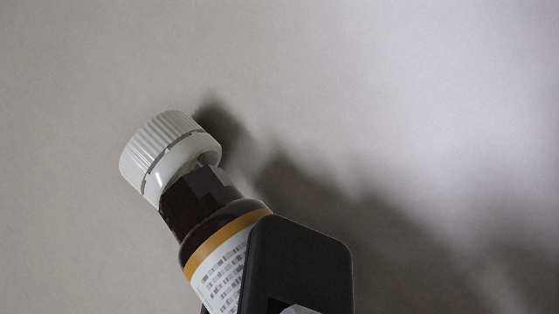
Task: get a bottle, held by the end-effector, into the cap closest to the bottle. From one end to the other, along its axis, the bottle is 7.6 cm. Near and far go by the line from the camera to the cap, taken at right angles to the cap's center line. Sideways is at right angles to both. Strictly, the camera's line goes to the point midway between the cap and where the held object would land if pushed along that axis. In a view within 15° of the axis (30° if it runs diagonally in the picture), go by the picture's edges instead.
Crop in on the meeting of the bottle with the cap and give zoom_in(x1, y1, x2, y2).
zoom_in(110, 80, 340, 310)
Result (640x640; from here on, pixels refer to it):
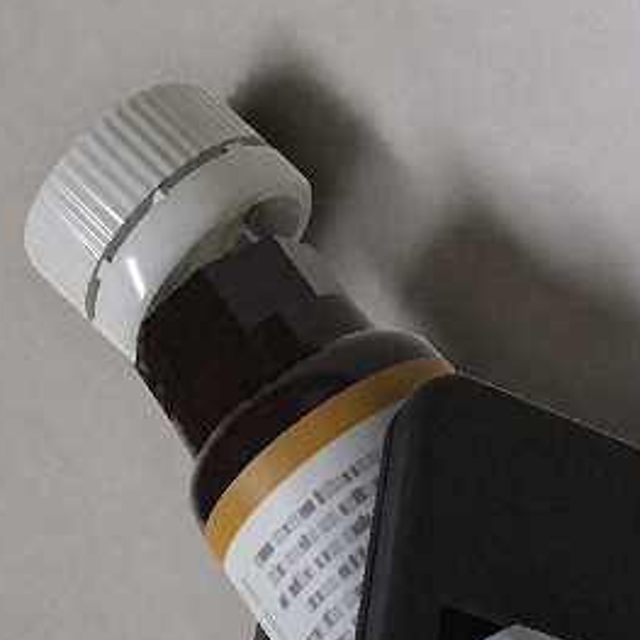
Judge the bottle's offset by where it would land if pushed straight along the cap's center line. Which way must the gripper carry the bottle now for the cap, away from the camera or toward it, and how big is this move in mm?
Away from the camera, 7.3 mm.
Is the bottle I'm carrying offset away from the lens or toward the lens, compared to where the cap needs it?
It's offset toward the lens.
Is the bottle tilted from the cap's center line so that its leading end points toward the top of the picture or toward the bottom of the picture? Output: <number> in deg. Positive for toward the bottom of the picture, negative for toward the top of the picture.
-9.6
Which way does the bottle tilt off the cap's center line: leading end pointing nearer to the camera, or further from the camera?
Further
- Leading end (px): (223, 305)
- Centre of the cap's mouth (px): (226, 274)
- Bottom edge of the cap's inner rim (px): (153, 350)
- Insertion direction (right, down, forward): [-0.73, -0.63, 0.26]
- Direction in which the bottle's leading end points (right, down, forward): [-0.59, -0.72, 0.36]
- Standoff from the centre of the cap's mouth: 4.4 mm
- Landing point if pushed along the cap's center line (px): (188, 271)
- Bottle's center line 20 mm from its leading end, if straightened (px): (391, 464)
